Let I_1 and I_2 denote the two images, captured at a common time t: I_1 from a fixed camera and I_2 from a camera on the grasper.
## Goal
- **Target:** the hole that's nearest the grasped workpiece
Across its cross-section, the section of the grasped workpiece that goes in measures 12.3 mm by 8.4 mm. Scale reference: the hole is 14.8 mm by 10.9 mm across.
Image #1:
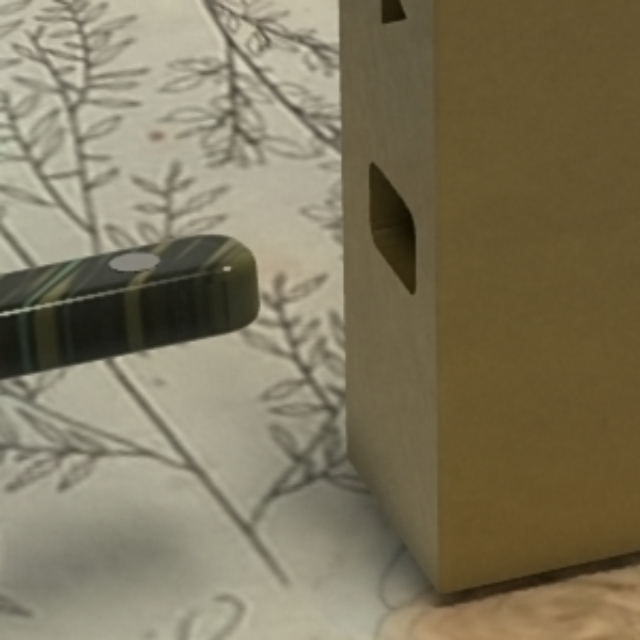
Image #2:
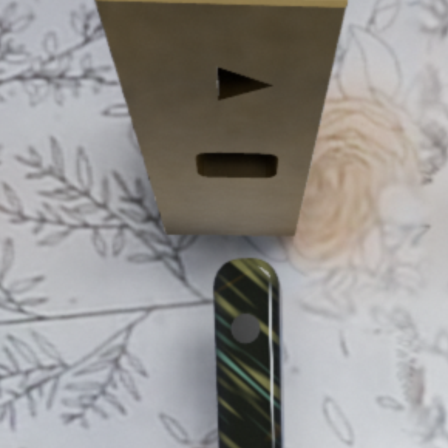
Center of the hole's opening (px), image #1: (392, 227)
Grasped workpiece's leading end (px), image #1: (252, 275)
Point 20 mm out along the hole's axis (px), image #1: (218, 261)
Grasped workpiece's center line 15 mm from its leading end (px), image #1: (120, 302)
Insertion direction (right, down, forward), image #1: [0.91, -0.18, 0.37]
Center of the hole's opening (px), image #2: (237, 165)
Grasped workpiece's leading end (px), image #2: (247, 262)
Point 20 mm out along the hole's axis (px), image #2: (238, 277)
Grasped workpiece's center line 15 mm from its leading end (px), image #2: (249, 343)
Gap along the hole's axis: 16.8 mm
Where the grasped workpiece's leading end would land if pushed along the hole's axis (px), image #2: (246, 169)
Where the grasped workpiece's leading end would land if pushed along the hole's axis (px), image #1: (398, 247)

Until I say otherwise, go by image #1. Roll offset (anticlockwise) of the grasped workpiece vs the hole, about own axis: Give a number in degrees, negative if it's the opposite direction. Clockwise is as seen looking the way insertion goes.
+10

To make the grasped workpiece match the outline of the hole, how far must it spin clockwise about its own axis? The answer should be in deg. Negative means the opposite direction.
+10

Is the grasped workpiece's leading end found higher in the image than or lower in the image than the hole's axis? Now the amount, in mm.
2.3 mm lower

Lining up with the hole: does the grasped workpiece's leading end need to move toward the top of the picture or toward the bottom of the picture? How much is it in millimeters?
2.3 mm up

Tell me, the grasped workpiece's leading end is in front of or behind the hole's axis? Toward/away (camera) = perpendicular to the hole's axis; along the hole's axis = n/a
In front

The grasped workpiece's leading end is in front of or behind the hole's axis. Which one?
In front

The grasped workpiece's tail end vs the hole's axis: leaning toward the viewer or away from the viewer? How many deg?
1° toward

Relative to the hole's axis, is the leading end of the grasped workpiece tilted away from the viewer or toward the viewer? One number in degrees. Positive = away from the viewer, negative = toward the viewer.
+1

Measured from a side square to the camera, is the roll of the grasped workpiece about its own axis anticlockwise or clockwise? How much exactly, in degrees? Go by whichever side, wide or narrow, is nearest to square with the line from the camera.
22° clockwise
